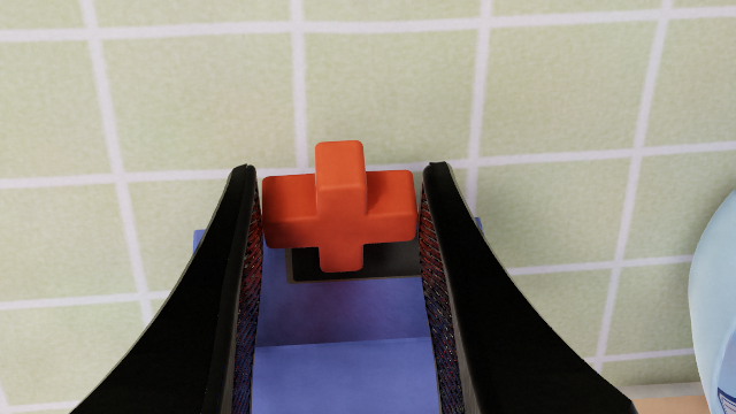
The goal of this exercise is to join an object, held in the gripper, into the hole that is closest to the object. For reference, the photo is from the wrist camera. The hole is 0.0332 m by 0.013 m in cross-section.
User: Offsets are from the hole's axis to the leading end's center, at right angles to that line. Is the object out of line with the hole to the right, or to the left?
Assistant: left

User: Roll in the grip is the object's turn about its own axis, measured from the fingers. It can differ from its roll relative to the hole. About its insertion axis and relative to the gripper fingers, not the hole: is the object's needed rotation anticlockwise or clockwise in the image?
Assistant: clockwise

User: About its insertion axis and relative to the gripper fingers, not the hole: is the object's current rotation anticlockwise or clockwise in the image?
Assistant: anticlockwise

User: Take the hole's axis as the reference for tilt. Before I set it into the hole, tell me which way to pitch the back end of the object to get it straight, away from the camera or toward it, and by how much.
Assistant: Away from the camera by 8°

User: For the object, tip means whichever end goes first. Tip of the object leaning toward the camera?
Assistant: No
